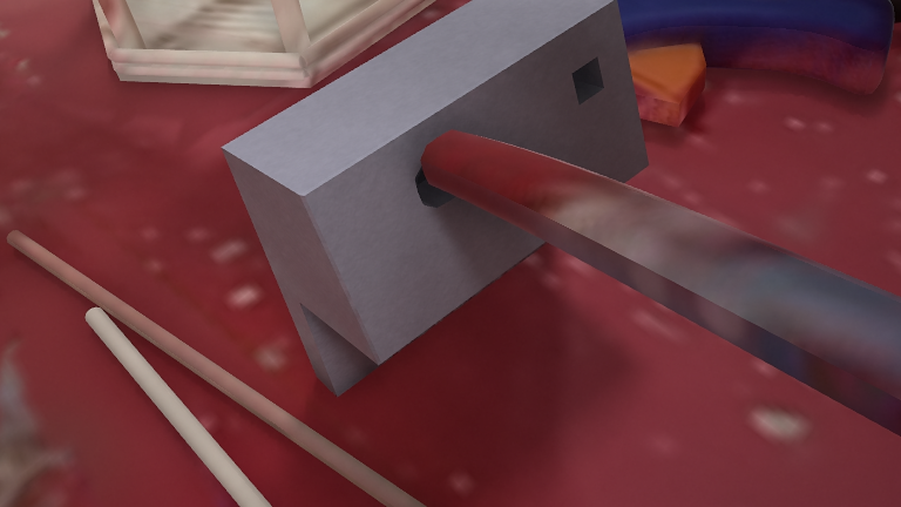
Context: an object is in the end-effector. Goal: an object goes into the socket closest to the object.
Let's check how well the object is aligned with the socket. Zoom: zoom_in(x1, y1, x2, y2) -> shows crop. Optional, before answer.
zoom_in(380, 0, 660, 280)
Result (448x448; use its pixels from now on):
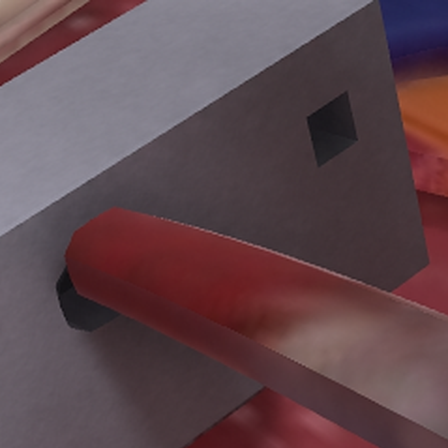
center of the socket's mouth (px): [103, 282]
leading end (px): [104, 251]
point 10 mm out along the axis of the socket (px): [160, 308]
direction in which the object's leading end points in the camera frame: [-0.58, -0.33, 0.75]
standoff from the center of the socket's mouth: 5.7 mm
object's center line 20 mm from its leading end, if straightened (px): [232, 306]
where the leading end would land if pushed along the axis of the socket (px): [72, 237]
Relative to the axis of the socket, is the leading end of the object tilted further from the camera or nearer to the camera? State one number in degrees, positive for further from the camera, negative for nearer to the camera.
0
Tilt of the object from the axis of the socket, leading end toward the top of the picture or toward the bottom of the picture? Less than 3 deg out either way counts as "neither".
neither
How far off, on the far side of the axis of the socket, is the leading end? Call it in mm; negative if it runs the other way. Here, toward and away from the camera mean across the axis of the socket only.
-6.2
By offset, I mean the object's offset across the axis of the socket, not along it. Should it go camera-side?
No.
